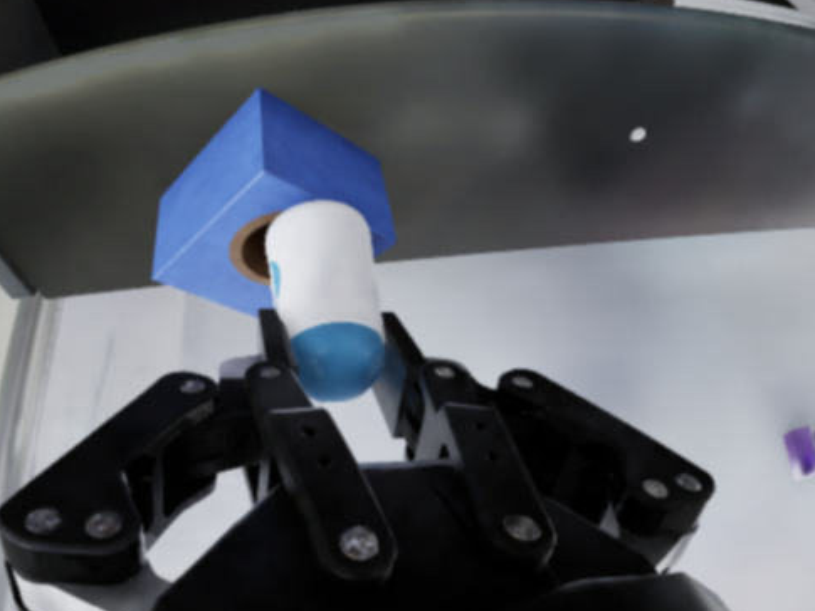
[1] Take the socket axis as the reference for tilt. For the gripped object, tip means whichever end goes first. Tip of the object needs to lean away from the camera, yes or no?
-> No

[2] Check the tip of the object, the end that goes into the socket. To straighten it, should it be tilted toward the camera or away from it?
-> Toward the camera

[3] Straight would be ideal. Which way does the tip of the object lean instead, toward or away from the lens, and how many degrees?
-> Away from the lens, 5.7°

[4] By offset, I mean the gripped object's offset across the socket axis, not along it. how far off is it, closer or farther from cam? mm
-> closer, 13 mm

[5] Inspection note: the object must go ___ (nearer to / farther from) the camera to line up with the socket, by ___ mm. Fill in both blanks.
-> Farther from, 13 mm

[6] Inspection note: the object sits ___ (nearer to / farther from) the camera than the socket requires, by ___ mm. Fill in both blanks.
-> Nearer to, 13 mm

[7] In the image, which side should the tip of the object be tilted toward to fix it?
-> Right

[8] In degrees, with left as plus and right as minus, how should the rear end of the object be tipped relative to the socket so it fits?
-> +1.9°

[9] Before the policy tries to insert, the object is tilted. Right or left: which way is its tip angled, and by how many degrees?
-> Left, 1.9 degrees

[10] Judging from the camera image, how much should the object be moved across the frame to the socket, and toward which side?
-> 9 mm toward the left

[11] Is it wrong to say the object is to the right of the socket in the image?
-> No

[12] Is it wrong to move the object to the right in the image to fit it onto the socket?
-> Yes
